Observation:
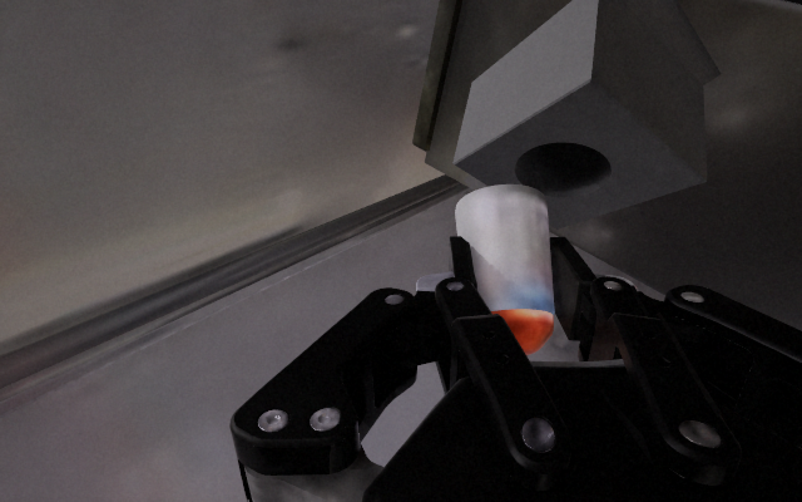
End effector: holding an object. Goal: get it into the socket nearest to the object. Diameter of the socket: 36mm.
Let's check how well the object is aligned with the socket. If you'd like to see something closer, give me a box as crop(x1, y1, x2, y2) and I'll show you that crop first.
crop(340, 40, 690, 390)
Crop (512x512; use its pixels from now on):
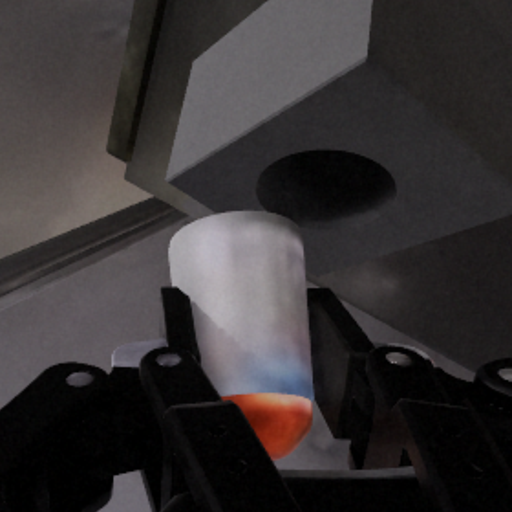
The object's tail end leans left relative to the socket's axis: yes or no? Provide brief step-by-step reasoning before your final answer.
Leading end at (233, 241)
30 mm back along its center line: (243, 347)
If it were straight, that would be at (215, 342)
The difference has a component of 27.8 px right
At about 4.04 px/mm, that's 27.8 / 4.04 = 6.9 mm
Its tail end leans asin(6.9 / 30) = 13° that way, so its leading end points left
Final answer: No
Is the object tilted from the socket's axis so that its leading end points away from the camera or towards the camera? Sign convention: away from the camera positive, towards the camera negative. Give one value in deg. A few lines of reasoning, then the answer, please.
If it were straight, the object would be seen about 59° from end-on
It's seen about 64° from end-on
Its tail end leans 64 - 59 = 5° away from the camera, so its leading end points towards the camera
Final answer: -5
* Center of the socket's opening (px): (323, 193)
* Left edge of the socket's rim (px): (255, 187)
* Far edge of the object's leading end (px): (231, 268)
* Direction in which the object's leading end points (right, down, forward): [0.00, -0.93, 0.36]
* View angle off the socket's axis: 54°
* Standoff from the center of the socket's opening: 18.1 mm
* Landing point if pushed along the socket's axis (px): (243, 187)
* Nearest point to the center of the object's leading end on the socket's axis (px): (316, 249)
